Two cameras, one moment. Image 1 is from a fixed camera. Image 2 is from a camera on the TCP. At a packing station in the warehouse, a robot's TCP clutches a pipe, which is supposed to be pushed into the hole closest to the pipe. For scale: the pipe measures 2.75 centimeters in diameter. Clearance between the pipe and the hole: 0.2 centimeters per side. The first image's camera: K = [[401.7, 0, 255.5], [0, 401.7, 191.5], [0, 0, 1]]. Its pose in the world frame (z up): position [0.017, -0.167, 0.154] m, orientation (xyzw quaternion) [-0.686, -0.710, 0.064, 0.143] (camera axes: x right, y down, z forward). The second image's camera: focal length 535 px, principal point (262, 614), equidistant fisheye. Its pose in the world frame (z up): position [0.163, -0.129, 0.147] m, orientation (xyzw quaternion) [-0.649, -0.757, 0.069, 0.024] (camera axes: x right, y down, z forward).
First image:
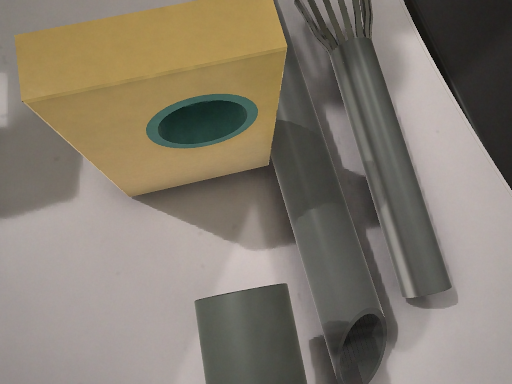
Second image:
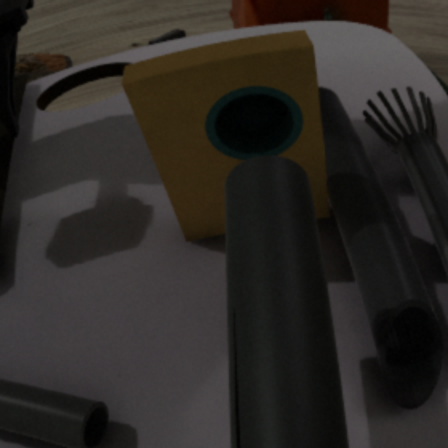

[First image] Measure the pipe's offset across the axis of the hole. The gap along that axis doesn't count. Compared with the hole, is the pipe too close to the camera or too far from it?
Too close

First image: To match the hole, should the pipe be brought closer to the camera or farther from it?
Farther

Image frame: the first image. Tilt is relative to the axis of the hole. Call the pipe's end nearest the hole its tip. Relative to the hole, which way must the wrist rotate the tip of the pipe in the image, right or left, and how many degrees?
Left, 3 degrees

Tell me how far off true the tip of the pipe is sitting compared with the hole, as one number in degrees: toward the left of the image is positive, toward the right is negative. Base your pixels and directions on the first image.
-3°
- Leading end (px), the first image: (241, 291)
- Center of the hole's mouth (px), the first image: (203, 124)
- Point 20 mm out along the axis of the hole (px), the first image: (215, 177)
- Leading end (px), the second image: (267, 186)
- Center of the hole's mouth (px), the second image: (254, 124)
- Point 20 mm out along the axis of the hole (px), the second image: (259, 147)
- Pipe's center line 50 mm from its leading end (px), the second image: (277, 290)
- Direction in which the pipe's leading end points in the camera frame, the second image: [-0.05, -0.99, 0.13]
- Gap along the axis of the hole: 58.6 mm
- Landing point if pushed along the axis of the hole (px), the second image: (250, 110)
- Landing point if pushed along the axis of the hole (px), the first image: (199, 114)
